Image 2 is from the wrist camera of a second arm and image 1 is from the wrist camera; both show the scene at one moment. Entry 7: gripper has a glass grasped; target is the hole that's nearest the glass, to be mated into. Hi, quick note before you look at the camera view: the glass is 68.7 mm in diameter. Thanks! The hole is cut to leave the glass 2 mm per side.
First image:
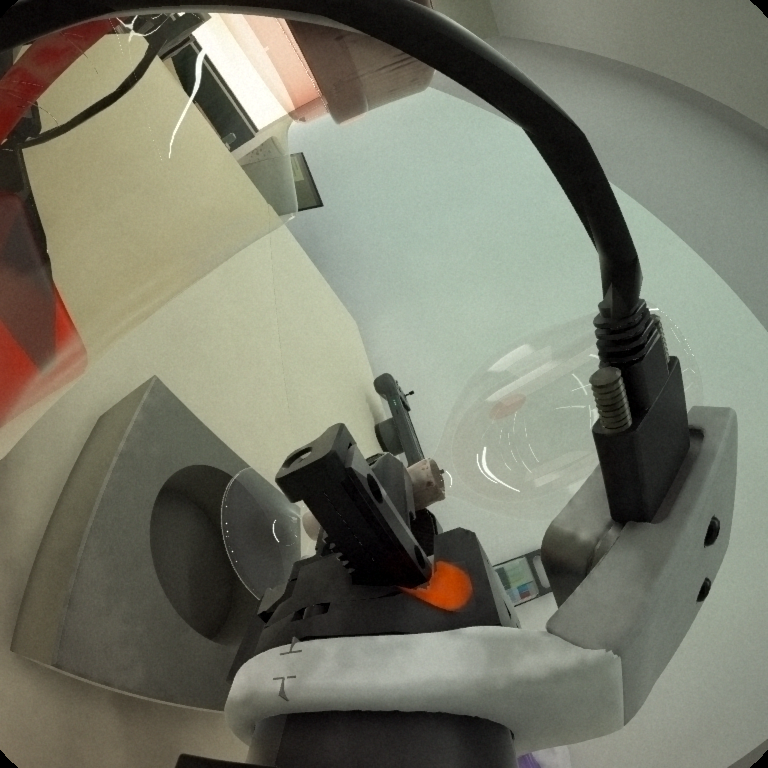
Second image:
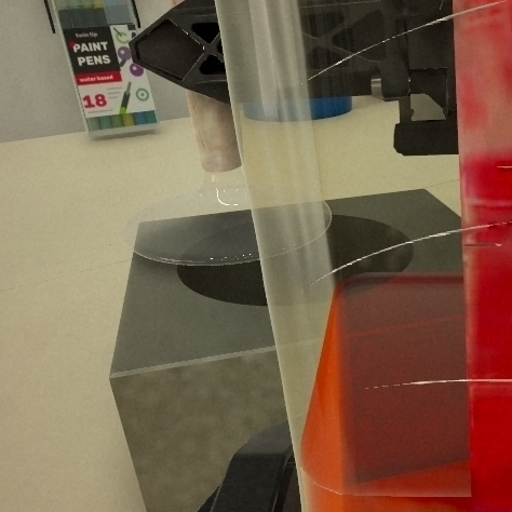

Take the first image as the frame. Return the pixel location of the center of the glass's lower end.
(276, 538)
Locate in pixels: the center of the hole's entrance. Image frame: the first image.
(227, 553)
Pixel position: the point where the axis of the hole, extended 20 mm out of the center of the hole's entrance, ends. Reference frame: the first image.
(266, 542)
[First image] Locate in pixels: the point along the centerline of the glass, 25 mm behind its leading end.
(321, 523)
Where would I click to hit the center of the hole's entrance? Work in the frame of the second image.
(297, 252)
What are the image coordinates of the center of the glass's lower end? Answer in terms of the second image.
(230, 223)
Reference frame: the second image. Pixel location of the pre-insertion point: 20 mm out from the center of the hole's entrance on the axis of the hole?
(290, 189)
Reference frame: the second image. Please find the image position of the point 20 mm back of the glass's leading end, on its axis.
(222, 164)
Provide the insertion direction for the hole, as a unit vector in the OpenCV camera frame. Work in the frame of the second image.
[0.04, 0.88, 0.47]
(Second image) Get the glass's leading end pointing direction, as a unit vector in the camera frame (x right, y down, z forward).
[0.02, 0.87, 0.49]
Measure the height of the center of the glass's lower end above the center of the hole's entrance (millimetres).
3.5
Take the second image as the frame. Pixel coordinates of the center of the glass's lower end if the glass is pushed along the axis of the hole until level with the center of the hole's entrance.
(231, 232)
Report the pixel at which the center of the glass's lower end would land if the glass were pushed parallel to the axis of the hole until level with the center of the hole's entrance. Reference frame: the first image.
(270, 540)
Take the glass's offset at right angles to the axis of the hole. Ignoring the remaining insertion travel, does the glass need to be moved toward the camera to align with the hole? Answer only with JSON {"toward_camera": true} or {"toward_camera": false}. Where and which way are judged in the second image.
{"toward_camera": true}
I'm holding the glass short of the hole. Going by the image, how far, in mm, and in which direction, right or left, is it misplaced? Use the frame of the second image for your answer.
20.0 mm, left
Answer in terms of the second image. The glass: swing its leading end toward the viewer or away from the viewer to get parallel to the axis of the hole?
Toward
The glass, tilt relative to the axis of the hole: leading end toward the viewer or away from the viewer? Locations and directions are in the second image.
Away
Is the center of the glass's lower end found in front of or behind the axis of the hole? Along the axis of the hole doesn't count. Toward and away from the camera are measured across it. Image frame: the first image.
Behind
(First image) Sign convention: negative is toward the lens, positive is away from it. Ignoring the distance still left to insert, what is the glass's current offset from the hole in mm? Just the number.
31.5
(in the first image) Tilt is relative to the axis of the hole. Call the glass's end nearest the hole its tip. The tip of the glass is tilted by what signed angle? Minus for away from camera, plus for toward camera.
-2.1°
